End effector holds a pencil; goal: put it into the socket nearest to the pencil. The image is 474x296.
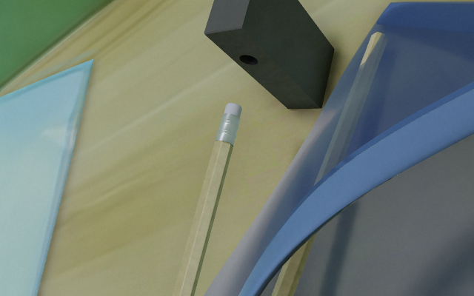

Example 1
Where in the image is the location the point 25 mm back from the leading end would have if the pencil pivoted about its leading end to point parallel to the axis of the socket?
[219, 160]
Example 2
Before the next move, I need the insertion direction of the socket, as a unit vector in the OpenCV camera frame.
[0.25, -0.93, 0.26]
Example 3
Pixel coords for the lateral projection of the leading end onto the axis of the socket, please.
[235, 110]
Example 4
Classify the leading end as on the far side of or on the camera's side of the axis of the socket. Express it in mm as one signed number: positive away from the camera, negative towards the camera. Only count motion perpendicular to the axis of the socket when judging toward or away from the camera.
-5.1
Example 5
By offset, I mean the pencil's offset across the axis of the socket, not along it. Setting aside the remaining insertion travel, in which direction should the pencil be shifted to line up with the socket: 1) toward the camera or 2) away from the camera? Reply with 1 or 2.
2
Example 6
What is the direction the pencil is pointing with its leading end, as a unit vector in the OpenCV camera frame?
[0.24, -0.92, 0.32]
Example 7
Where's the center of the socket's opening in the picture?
[248, 60]
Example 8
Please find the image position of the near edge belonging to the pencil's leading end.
[235, 102]
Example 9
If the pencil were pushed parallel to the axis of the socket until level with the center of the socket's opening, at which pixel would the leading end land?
[248, 54]
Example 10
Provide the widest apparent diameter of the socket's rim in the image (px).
19
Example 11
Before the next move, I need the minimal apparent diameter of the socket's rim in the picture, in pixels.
9
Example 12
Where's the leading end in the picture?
[234, 105]
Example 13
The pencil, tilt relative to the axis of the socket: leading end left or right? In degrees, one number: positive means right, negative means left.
0
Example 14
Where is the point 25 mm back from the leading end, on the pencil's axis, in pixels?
[219, 160]
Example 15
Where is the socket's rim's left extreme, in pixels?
[239, 57]
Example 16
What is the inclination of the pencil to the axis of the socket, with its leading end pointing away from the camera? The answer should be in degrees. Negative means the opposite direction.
4
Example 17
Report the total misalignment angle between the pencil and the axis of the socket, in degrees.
4
